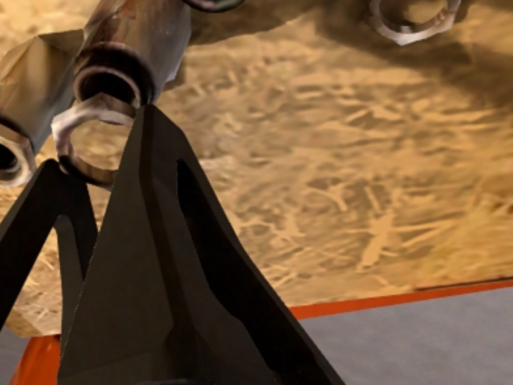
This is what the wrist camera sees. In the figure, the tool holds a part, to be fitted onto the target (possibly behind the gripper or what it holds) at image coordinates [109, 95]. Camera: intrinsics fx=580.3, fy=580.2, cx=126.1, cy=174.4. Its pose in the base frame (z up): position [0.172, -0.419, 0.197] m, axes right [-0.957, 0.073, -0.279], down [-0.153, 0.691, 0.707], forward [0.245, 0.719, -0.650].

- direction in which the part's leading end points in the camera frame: [0.11, -0.67, 0.74]
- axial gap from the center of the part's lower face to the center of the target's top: 16.5 mm
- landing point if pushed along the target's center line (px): (126, 99)
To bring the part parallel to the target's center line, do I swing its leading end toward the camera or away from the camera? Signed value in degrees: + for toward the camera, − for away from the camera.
8
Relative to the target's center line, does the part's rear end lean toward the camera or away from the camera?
toward
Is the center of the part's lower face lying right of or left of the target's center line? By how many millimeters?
right, 4.6 mm
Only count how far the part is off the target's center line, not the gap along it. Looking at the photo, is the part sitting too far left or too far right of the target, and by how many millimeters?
Too far right, 4.6 mm
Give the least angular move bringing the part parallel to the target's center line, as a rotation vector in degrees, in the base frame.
[-4, 10, 0]
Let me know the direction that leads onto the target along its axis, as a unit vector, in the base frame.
[0.00, 0.00, -1.00]
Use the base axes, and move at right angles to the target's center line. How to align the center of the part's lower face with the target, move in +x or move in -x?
+x
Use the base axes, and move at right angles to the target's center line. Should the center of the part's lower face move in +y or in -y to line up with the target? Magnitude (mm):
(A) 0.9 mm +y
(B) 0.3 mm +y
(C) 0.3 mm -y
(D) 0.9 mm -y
D
